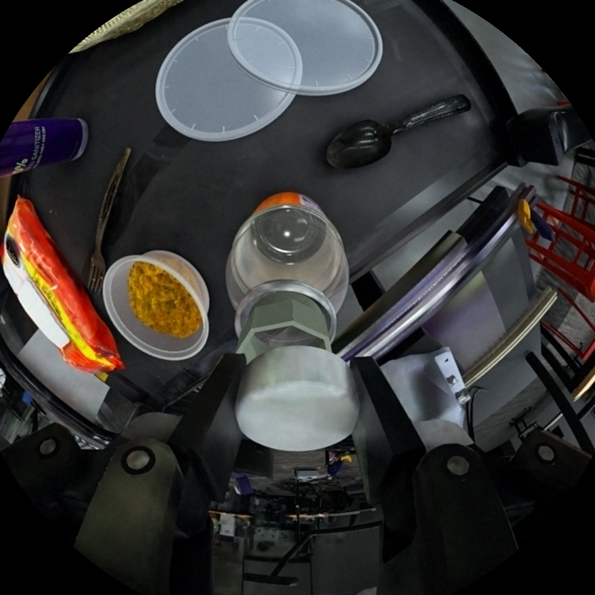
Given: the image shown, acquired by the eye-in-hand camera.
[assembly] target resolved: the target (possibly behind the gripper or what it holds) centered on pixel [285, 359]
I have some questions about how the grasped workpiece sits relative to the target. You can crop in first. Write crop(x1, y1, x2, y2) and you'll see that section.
crop(200, 270, 370, 440)
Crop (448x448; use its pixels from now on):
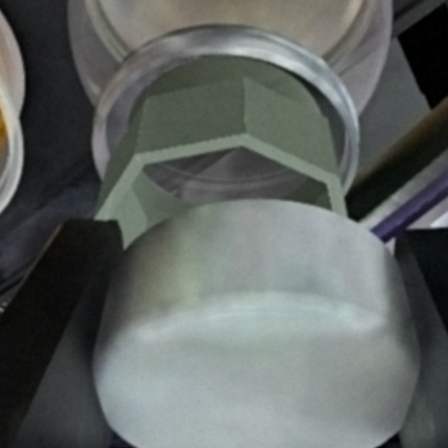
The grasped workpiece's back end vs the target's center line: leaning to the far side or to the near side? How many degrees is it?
Near side, 5°
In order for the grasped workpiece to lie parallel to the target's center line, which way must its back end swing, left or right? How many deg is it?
Right, 1°
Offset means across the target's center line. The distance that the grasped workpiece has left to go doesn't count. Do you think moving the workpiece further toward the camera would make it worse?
No
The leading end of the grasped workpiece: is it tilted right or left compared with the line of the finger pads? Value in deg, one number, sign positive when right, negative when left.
-1
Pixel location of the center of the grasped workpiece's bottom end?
(256, 312)
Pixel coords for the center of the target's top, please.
(225, 236)
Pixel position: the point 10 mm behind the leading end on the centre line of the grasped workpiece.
(258, 383)
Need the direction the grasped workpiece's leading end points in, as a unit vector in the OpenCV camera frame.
[-0.01, -0.46, 0.89]
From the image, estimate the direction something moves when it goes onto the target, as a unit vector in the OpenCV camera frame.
[-0.02, -0.53, 0.85]
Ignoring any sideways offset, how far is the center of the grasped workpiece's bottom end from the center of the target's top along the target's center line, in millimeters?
4.2 mm
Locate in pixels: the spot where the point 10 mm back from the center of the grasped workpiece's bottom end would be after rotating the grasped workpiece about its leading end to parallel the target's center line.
(258, 387)
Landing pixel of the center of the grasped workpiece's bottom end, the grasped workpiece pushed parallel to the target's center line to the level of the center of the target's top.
(256, 284)
